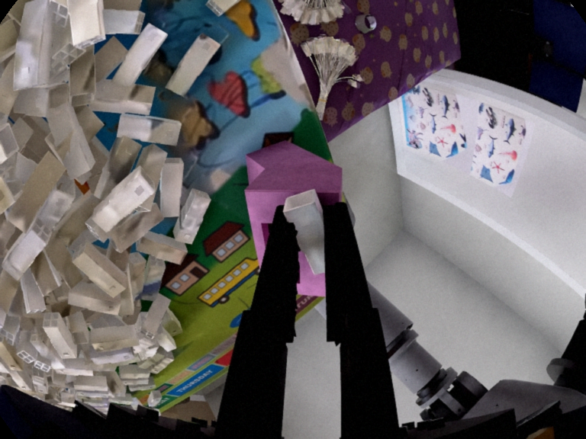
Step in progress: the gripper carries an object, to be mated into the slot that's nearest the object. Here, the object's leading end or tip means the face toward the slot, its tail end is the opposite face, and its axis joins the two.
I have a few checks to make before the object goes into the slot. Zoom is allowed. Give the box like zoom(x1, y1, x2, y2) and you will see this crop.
zoom(160, 80, 410, 330)
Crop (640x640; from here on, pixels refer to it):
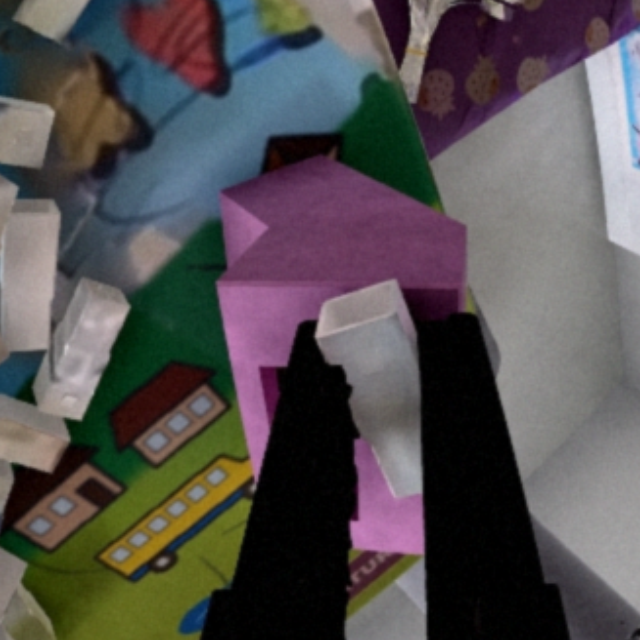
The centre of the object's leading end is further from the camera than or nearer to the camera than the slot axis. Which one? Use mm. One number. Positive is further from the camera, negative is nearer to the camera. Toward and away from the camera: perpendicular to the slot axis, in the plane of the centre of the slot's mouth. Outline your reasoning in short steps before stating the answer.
Leading end at (394, 375), slot at (313, 449)
Gap along the axis ≈ 4.0 mm
Pushed straight in, it lands at (398, 359)
Its miss has a component of 112.5 px nearer to the camera
Scale that way ≈ 5.48 px/mm
Offset = 112.5 / 5.48 = 20.5 mm
Answer: -20.5
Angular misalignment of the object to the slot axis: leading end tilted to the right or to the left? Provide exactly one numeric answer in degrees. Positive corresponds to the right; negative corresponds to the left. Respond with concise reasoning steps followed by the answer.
Leading end at (394, 375)
10 mm back along its center line: (393, 420)
If it were straight, that would be at (382, 419)
The difference has a component of 11.4 px to the right
At about 8.46 px/mm, that's 11.4 / 8.46 = 1.3 mm
Its tail end leans asin(1.3 / 10) = 7° that way, so its leading end points to the left
Answer: -7
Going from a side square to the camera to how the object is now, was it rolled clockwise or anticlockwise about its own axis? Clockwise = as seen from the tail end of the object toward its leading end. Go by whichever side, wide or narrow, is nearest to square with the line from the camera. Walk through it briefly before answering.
Across its leading end, its midline runs from (359, 384) to (429, 365)
Square to the camera, that would run from (357, 375) to (430, 375)
So it's rolled about 19° anticlockwise
Answer: anticlockwise
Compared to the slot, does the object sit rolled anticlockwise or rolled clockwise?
anticlockwise
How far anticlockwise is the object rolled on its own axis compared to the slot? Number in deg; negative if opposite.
17
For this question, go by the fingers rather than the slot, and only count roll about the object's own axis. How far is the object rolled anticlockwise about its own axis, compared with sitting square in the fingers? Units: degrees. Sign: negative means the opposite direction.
16
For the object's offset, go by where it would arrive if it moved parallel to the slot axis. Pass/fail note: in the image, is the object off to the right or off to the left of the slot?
Off to the right
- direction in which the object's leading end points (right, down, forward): [0.07, -0.51, 0.86]
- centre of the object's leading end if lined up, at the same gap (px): (307, 466)
